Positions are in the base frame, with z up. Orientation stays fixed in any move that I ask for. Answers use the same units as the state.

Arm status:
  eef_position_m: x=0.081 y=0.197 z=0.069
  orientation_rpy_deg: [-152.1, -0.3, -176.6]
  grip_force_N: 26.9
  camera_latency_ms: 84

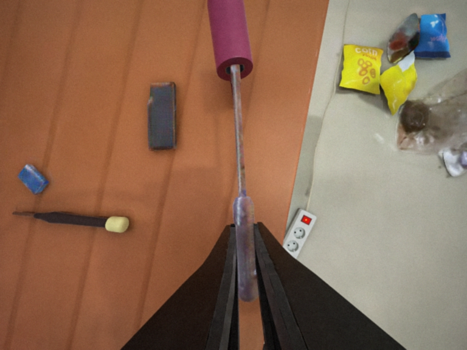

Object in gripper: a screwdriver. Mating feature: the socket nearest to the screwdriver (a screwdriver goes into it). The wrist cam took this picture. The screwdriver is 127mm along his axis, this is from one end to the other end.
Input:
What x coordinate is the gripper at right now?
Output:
0.081

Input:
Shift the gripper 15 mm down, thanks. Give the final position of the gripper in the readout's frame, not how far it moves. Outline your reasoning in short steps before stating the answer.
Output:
Now at x=0.081 y=0.197 z=0.069
Move by x=0.000 y=0.000 z=-0.015
x: 0.081 + 0.000 = 0.081
y: 0.197 + 0.000 = 0.197
z: 0.069 - 0.015 = 0.054
Final answer: x=0.081 y=0.197 z=0.054
